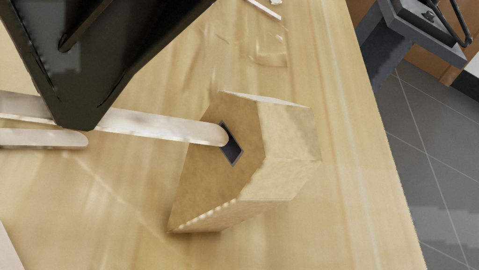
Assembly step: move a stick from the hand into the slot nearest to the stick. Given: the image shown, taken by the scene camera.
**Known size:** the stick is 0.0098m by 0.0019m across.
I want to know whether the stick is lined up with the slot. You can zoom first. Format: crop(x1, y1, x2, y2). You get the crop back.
crop(140, 80, 310, 250)
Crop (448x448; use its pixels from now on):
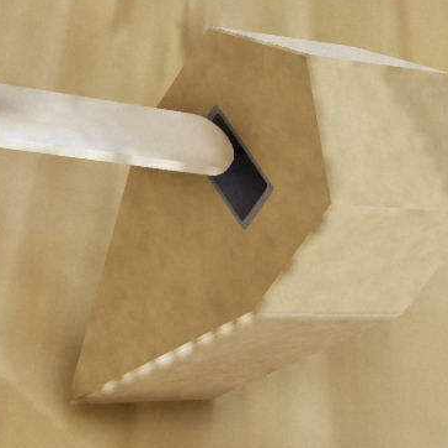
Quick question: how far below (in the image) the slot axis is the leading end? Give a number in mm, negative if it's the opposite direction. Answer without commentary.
-3
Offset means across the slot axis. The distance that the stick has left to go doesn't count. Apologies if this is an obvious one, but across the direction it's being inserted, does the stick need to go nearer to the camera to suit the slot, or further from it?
further
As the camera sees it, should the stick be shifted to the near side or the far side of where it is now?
the far side
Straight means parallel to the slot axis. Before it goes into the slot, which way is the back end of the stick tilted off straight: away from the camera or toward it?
The back end is tilted 5° away from the camera.
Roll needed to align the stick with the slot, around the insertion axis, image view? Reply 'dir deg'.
ccw 6
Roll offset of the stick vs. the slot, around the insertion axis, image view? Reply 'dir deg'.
cw 6
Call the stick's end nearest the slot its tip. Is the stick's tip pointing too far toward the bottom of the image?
Yes
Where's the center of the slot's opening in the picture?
(230, 166)
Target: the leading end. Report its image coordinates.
(228, 148)
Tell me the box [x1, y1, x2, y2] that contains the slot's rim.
[193, 111, 268, 222]
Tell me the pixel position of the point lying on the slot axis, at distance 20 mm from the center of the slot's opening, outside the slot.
(120, 158)
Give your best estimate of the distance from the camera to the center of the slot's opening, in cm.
26.9 cm
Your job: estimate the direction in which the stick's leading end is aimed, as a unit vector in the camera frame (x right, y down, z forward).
[0.77, 0.12, 0.62]
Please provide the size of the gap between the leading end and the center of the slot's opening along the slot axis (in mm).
3 mm
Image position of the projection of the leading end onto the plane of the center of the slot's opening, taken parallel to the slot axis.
(244, 149)
